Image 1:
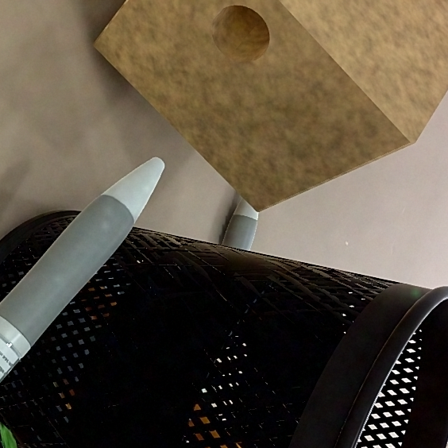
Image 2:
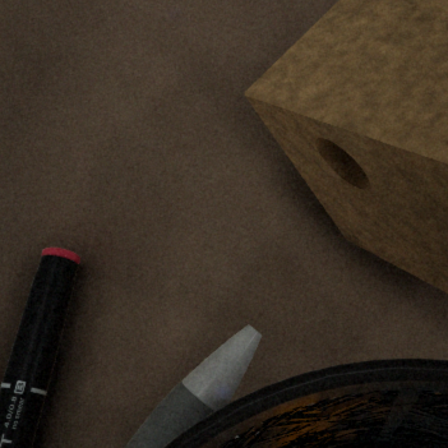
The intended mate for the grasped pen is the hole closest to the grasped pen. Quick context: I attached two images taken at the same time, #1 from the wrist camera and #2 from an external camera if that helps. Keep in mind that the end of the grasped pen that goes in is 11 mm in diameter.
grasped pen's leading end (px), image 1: [158, 162]
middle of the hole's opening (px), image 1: [239, 34]
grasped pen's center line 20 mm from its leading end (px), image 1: [103, 225]
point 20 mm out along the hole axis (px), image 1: [195, 86]
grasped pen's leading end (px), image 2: [255, 329]
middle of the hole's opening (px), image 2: [342, 164]
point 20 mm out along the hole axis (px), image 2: [273, 236]
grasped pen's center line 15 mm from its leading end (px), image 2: [203, 394]
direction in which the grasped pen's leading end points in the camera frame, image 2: [0.62, -0.76, 0.16]
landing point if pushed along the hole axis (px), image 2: [377, 197]
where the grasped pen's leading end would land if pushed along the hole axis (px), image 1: [236, 69]
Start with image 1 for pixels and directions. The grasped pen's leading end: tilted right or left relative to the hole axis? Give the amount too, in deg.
1.4 degrees right
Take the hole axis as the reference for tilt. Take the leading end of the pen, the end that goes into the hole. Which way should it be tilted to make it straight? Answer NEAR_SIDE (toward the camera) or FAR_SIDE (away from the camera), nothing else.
FAR_SIDE
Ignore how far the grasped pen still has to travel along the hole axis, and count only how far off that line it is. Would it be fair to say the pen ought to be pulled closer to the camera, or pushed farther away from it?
pulled
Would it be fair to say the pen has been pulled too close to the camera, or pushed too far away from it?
pushed
